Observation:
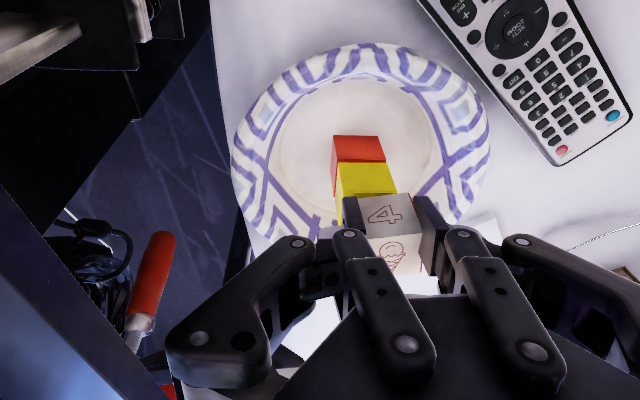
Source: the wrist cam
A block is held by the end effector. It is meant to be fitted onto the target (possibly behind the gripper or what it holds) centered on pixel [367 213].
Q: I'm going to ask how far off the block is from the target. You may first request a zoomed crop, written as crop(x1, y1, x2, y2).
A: crop(300, 130, 450, 280)
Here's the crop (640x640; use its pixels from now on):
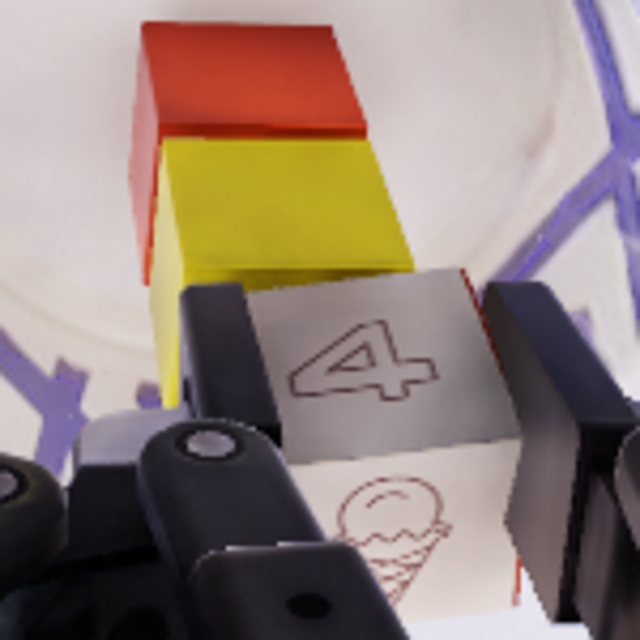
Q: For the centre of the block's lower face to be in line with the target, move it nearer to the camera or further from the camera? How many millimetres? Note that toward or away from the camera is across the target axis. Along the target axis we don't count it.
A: Further, 3 mm
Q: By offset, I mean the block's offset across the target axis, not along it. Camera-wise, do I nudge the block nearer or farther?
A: farther
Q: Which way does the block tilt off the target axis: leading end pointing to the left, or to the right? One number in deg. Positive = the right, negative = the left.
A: 0
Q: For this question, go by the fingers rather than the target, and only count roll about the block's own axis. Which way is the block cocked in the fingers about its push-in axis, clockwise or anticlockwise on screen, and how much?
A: anticlockwise, 7°
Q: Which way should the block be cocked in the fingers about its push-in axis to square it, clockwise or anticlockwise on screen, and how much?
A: clockwise, 7°
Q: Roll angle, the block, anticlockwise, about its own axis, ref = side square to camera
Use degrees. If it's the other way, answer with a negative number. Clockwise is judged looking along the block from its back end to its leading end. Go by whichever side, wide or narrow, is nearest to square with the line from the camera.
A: -10
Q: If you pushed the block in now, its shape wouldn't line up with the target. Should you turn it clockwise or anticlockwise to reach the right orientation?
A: Turn it clockwise.
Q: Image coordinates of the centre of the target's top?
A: (288, 357)
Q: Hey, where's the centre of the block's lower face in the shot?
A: (340, 367)
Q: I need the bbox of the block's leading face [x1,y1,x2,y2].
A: [212, 263, 464, 462]
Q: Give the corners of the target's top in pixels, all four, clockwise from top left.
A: (183, 269), (419, 266), (383, 436), (168, 440)
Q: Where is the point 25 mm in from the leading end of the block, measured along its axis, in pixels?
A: (380, 518)
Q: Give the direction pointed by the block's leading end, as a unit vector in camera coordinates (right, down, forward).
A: [-0.04, -0.63, 0.78]
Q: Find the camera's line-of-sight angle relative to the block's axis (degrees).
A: 43°
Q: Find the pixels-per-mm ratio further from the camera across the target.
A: 5.7
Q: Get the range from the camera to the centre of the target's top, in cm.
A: 19.7 cm
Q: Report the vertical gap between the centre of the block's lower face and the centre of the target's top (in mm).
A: 8 mm
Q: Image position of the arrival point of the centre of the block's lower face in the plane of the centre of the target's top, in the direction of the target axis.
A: (329, 327)
